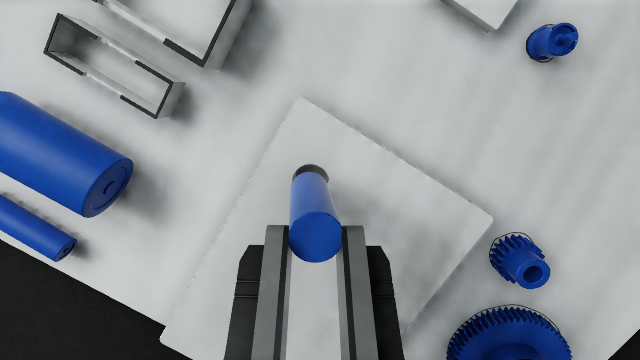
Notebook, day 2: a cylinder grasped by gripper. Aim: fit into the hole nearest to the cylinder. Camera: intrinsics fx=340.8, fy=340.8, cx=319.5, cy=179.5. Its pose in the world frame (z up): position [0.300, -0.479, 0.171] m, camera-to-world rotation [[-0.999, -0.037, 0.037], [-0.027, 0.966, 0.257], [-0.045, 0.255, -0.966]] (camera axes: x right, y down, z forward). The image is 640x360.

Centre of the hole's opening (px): (310, 182)
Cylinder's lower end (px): (309, 189)
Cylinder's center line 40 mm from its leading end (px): (314, 225)
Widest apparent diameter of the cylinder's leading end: 38 px
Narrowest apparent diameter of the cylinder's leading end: 36 px
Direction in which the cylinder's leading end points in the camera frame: [-0.07, -0.25, 0.96]
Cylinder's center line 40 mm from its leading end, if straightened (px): (299, 226)
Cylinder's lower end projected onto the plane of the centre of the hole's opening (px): (311, 182)
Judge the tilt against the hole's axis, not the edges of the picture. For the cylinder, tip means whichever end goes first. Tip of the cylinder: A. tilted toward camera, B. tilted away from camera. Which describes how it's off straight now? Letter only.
B
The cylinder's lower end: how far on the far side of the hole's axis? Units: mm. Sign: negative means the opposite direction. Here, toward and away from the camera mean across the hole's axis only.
0.0
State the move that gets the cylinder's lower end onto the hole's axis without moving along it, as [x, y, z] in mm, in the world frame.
[0.2, 0.0, 0.0]
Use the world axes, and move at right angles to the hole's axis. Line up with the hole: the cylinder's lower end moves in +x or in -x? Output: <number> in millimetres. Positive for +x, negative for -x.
0.2
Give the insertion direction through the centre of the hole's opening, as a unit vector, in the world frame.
[0.00, 0.00, -1.00]
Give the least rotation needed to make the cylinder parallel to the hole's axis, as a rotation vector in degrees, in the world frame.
[0, 7, 0]
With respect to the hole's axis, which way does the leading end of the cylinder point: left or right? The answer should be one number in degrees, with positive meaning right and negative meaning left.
-6
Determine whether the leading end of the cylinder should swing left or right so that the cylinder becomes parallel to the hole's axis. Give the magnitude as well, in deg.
Right, 6°
